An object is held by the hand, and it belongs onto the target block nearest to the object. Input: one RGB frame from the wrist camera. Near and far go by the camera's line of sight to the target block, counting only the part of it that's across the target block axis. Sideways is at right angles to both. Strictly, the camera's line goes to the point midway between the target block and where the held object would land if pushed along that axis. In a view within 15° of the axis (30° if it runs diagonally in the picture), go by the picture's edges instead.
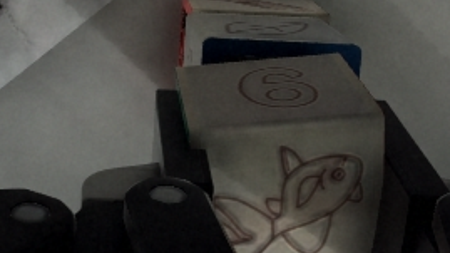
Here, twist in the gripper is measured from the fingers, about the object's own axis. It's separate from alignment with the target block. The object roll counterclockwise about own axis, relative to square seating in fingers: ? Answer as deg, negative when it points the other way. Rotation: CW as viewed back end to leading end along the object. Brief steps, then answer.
Across its leading end, its midline runs from (178, 139) to (339, 126)
Square in the fingers, that would run from (179, 129) to (338, 136)
So it's rolled about 8° counterclockwise
So: 8

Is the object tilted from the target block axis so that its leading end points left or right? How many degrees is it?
right, 3 deg

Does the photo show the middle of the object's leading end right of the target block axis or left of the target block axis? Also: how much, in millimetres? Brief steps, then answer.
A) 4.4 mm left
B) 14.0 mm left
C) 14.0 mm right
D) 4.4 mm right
Leading end at (258, 132), target block at (276, 117)
Gap along the axis ≈ 1.8 mm
Pushed straight on, it lands at (257, 130)
Its miss has a component of 23.4 px left
Scale that way ≈ 5.33 px/mm
Offset = 23.4 / 5.33 = 4.4 mm
So: A

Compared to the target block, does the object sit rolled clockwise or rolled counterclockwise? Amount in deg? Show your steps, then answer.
Across its leading end, its midline runs from (178, 139) to (339, 126)
Matched to the target block, that would run from (179, 129) to (338, 136)
So it's rolled about 8° counterclockwise
So: counterclockwise, 8 deg

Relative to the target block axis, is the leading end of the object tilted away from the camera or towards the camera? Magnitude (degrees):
towards, 6 deg

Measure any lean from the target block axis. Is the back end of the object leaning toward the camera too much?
No

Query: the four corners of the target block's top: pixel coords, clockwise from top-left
(202, 37), (364, 44), (348, 194), (192, 186)

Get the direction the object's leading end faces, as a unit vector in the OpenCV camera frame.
[0.01, -0.33, 0.94]

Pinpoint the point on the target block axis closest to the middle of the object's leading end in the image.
(278, 119)
